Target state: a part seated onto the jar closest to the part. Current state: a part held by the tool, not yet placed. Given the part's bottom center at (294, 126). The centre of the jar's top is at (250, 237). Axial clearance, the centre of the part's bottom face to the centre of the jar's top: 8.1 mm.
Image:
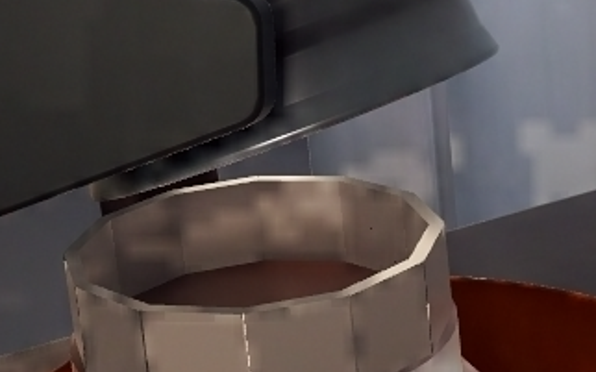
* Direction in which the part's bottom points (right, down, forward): [0.35, 0.93, -0.05]
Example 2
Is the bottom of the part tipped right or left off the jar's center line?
Right
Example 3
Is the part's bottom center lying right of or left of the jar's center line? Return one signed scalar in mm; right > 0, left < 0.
5.4
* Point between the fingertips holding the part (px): (361, 31)
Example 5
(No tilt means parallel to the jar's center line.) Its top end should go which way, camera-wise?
Toward the camera.
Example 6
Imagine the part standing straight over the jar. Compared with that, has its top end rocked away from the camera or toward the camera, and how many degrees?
Away from the camera, 14 degrees.
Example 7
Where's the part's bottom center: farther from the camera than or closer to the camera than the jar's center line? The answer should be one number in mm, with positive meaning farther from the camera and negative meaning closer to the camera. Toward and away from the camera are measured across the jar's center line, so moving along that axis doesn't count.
7.9
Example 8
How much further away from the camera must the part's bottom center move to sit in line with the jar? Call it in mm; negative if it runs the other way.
-7.9
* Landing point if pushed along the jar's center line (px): (303, 204)
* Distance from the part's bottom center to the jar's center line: 9.6 mm
